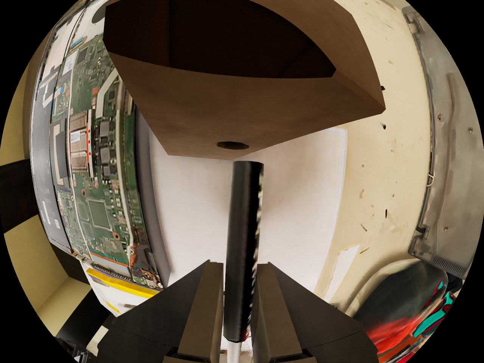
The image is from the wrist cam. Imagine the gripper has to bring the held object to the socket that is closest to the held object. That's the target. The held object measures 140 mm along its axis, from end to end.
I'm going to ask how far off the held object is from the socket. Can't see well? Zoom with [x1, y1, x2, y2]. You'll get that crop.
[180, 80, 370, 270]
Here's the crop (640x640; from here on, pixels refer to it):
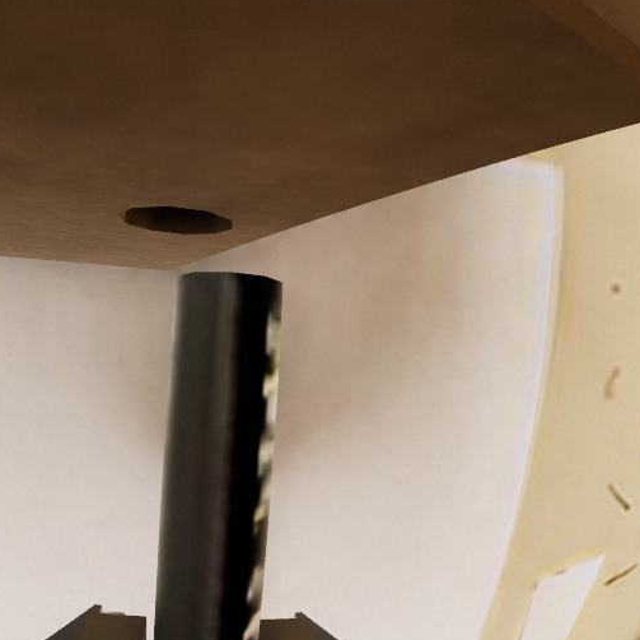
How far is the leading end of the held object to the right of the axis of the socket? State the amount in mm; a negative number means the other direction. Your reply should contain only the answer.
5
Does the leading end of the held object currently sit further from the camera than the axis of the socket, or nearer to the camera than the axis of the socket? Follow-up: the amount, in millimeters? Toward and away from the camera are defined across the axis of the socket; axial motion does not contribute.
0 mm
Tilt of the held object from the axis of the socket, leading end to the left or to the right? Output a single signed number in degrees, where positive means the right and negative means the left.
0
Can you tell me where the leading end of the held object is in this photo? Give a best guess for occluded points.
(231,278)
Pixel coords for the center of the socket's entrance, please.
(177,221)
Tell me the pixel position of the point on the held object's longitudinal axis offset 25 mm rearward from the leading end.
(214,552)
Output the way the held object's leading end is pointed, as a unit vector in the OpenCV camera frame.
[0.06, -1.00, -0.02]
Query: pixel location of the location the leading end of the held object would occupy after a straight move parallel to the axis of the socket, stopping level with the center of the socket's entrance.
(234,224)
